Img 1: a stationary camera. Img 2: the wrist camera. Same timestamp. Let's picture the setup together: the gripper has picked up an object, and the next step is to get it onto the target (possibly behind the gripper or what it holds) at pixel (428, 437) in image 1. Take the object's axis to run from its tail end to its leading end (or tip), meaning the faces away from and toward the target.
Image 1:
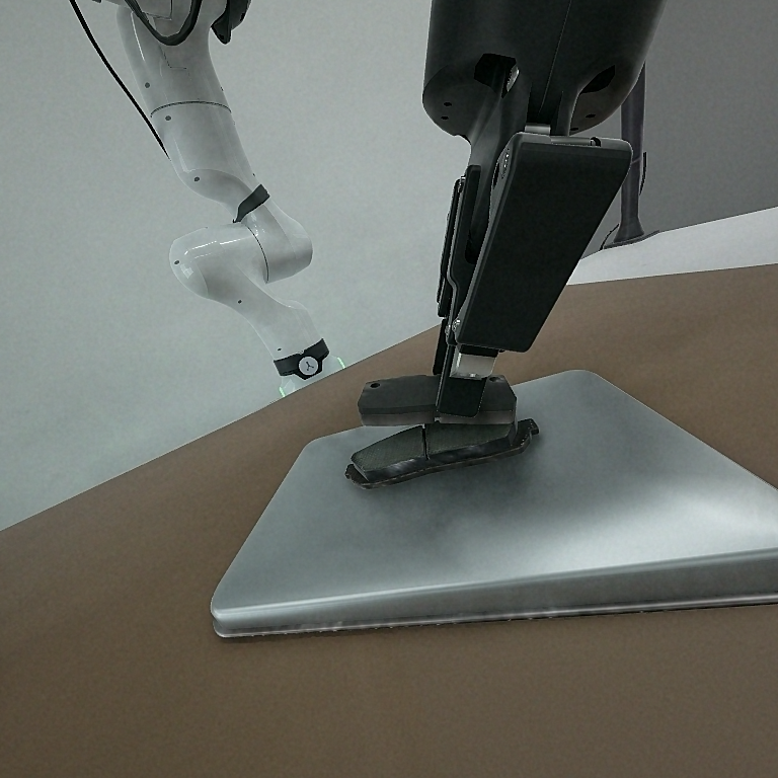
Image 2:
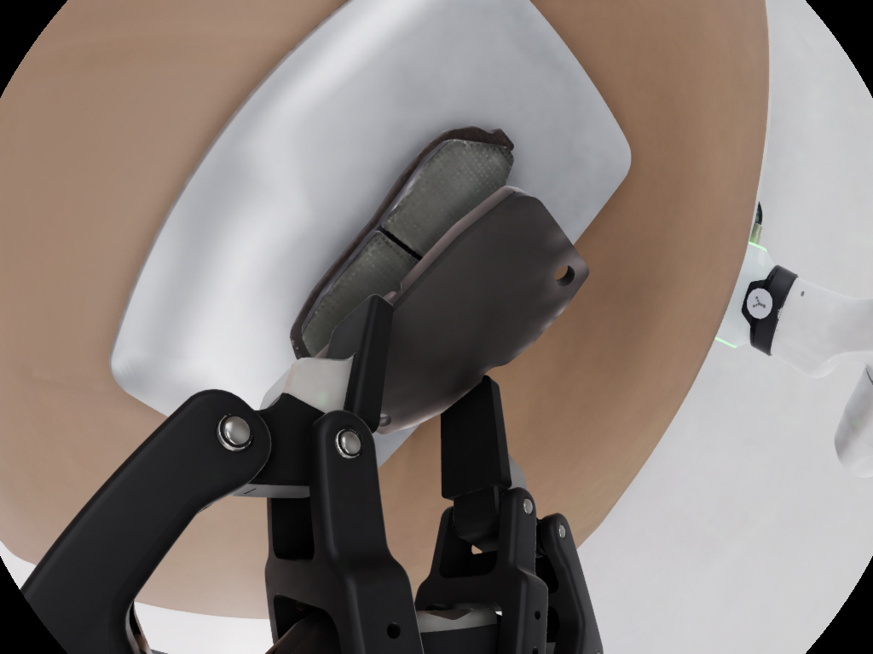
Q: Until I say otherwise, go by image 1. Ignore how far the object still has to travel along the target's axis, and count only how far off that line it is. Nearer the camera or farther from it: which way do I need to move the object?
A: Nearer the camera.
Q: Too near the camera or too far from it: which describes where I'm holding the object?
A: Too far from it.
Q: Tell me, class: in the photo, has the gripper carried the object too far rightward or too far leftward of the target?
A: It has carried it too far rightward.
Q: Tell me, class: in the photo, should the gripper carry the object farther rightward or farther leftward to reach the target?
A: It should carry it farther leftward.
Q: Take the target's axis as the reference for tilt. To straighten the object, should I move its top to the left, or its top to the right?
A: Top to the left
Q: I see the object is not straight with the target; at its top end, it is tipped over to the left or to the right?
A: It is tipped to the right.
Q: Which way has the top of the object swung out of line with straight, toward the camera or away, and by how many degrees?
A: Toward the camera, 5°
